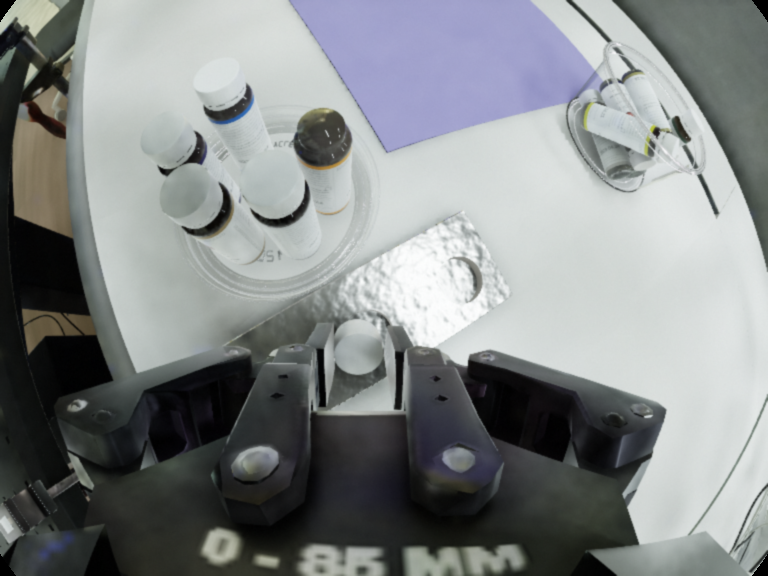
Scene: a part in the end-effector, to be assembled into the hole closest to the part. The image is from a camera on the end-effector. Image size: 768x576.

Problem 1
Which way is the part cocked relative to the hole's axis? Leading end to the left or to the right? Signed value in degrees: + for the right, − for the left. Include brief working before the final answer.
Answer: Leading end at [356, 339]
10 mm back along its center line: [358, 350]
If it were straight, that would be at [357, 339]
The difference has a component of 1.1 px to the right
At about 2.34 px/mm, that's 1.1 / 2.34 = 0.5 mm
Its back end leans asin(0.5 / 10) = 3° that way, so its leading end points to the left
=> -3
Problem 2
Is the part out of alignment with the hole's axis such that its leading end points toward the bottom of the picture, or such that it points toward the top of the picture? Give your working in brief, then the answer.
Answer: Leading end at [356, 339]
10 mm back along its center line: [358, 350]
If it were straight, that would be at [357, 339]
The difference has a component of 11.0 px toward the bottom of the picture
At about 2.32 px/mm, that's 11.0 / 2.32 = 4.7 mm
Its back end leans asin(4.7 / 10) = 28° that way, so its leading end points toward the top of the picture
=> up
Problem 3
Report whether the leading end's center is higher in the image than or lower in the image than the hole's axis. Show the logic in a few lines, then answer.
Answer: Leading end at [356, 339], hole at [369, 335]
Gap along the axis ≈ 13.2 mm
Pushed straight in, it lands at [355, 338]
Its miss has a component of 2.9 px toward the bottom of the picture
Scale that way ≈ 2.0 px/mm
Offset = 2.9 / 2.0 = 1.4 mm
=> lower
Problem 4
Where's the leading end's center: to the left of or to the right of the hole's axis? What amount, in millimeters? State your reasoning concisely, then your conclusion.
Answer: Leading end at [356, 339], hole at [369, 335]
Gap along the axis ≈ 13.2 mm
Pushed straight in, it lands at [355, 338]
Its miss has a component of 13.0 px to the left
Scale that way ≈ 2.01 px/mm
Offset = 13.0 / 2.01 = 6.5 mm
=> 6.5 mm left
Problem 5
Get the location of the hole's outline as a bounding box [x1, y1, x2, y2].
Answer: [343, 309, 394, 361]
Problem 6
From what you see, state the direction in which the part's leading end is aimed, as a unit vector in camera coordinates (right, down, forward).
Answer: [-0.14, -0.36, 0.92]
